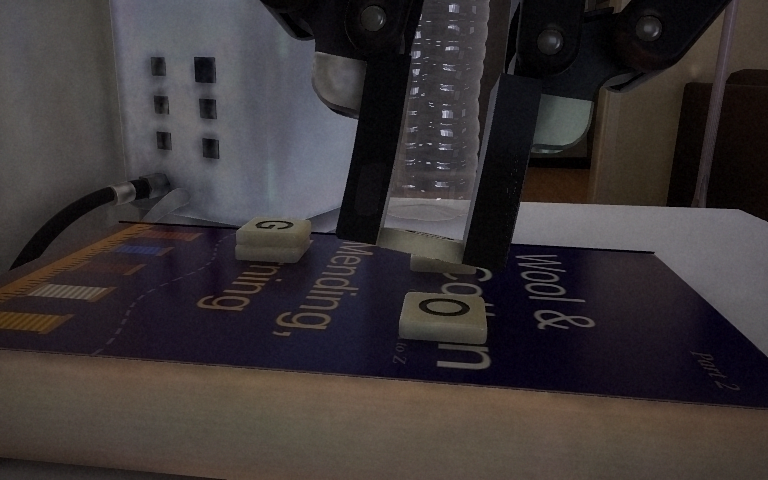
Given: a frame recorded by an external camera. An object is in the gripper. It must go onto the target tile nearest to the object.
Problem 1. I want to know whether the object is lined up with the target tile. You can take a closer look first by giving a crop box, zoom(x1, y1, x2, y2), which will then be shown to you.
zoom(360, 120, 620, 380)
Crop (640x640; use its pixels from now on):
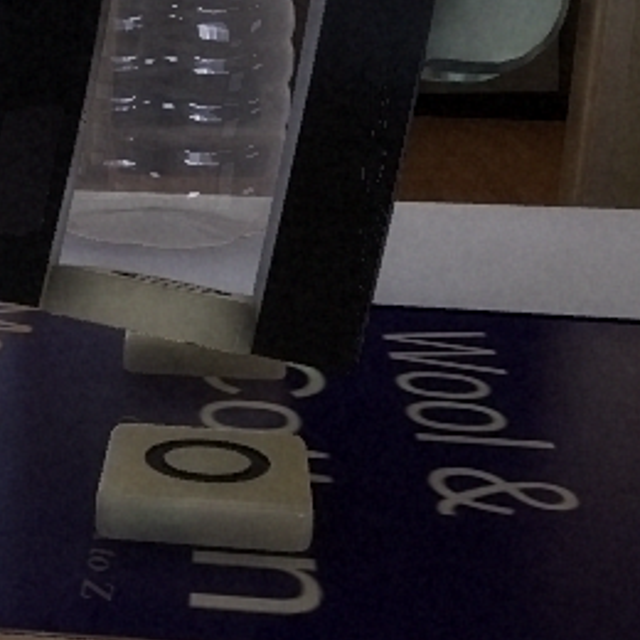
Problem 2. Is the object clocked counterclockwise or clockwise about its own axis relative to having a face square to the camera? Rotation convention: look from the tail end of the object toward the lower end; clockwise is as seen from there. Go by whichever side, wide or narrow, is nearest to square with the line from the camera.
clockwise
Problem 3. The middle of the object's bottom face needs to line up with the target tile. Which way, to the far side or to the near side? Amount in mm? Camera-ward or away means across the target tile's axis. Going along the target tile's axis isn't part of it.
1 mm to the near side
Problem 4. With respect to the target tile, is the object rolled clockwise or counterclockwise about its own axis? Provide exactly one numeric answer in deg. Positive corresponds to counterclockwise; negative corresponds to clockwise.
-12.4
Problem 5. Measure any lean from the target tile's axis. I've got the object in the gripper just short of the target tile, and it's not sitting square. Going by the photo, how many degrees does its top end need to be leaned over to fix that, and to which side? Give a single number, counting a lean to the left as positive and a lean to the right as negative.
8.1°
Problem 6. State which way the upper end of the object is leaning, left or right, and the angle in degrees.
Right, 8.1 degrees
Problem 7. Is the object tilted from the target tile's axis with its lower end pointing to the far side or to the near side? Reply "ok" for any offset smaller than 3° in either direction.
near side
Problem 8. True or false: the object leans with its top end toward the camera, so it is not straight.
False
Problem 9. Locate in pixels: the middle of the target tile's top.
x=206, y=460
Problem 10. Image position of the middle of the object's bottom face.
x=162, y=329
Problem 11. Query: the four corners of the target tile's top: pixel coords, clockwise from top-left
x=111, y=418, x=307, y=431, x=316, y=509, x=94, y=493
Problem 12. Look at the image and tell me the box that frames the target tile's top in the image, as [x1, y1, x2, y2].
[94, 418, 316, 509]
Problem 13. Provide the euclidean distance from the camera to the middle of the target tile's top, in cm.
14.6 cm
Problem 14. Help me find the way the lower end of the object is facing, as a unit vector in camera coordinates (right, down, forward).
[-0.19, 0.98, 0.06]
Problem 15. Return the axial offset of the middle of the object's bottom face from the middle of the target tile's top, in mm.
12
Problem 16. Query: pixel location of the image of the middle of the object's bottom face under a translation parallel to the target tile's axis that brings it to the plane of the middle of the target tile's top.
x=156, y=451
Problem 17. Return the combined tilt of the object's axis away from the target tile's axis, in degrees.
15.0
